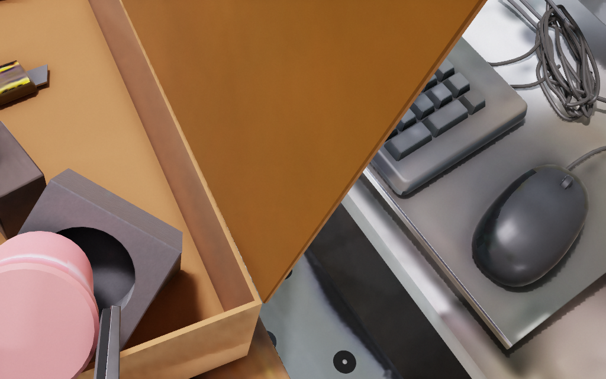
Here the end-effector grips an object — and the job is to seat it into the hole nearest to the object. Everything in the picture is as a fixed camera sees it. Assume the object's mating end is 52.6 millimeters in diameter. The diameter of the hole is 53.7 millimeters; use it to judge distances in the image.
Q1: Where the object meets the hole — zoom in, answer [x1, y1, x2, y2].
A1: [0, 149, 230, 379]
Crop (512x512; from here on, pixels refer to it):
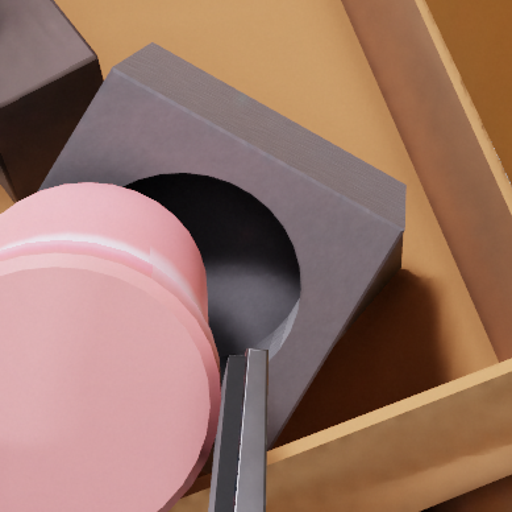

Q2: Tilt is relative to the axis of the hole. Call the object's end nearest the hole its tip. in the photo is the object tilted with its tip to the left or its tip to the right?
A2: left

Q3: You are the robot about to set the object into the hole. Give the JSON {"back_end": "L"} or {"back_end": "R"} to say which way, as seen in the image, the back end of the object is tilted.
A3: {"back_end": "R"}

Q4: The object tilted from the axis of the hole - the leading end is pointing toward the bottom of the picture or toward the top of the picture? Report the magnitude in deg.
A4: up, 1°

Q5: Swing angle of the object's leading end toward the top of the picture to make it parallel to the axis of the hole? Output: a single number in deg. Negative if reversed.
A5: -1
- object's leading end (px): (87, 294)
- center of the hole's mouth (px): (181, 286)
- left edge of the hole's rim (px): (59, 292)
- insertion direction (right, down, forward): [-0.18, -0.14, 0.97]
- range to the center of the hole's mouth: 35.8 cm
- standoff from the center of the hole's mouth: 5 mm
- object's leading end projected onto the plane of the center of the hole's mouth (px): (91, 288)
